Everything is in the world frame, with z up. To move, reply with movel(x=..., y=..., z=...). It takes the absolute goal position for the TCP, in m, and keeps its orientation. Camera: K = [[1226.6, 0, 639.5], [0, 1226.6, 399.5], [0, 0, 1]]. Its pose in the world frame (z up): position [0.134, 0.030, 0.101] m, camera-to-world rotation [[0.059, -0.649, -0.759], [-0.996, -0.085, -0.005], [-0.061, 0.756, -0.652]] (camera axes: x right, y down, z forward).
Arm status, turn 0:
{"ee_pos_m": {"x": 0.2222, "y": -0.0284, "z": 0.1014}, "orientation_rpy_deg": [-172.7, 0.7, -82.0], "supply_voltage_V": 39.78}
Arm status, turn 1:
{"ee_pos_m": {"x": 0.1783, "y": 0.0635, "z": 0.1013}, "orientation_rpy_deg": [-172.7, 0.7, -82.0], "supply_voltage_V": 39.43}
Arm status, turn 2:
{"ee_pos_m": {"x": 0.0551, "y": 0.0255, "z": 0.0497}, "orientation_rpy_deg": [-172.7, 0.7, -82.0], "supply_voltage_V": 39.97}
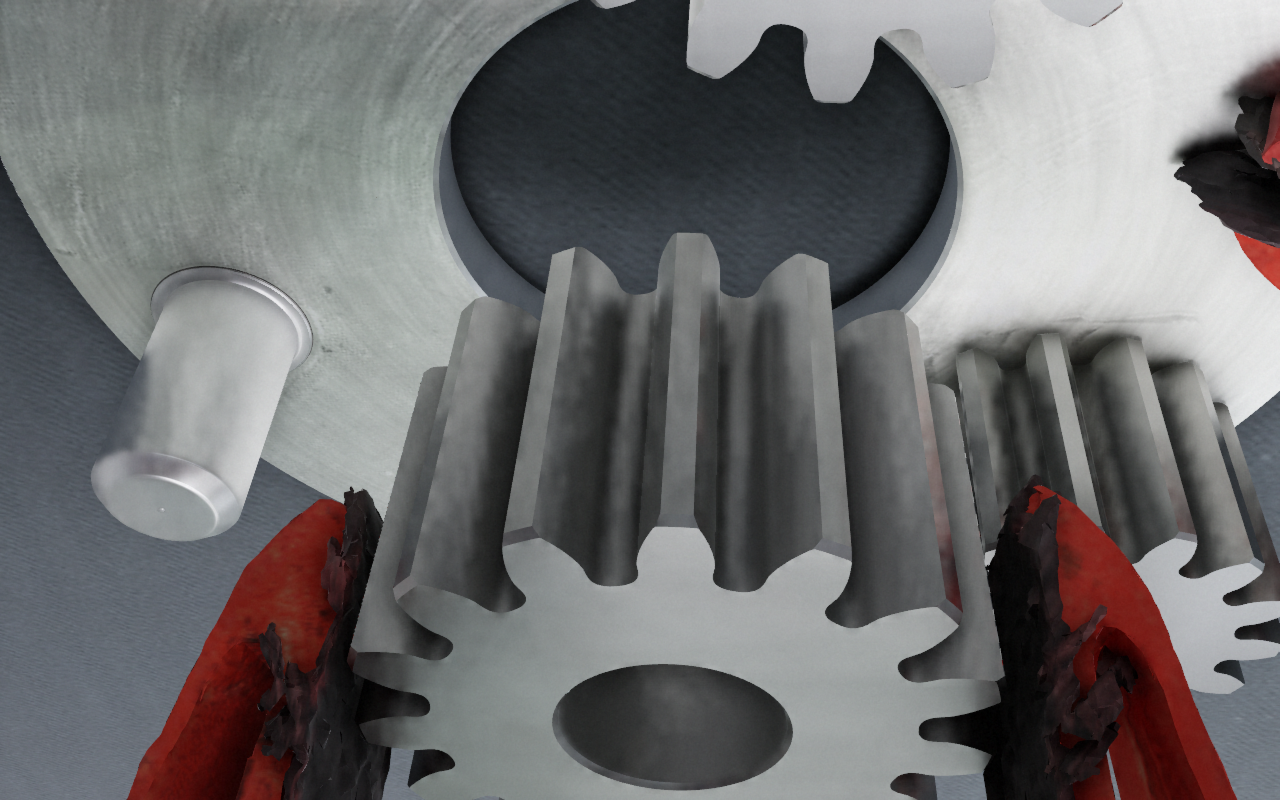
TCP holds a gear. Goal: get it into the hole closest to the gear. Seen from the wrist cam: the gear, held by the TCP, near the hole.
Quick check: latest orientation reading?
[-172.7, 0.7, -82.0]

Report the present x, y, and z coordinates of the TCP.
{"x": 0.0551, "y": 0.0255, "z": 0.0497}

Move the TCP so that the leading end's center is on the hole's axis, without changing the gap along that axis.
movel(x=0.0518, y=0.0254, z=0.0497)
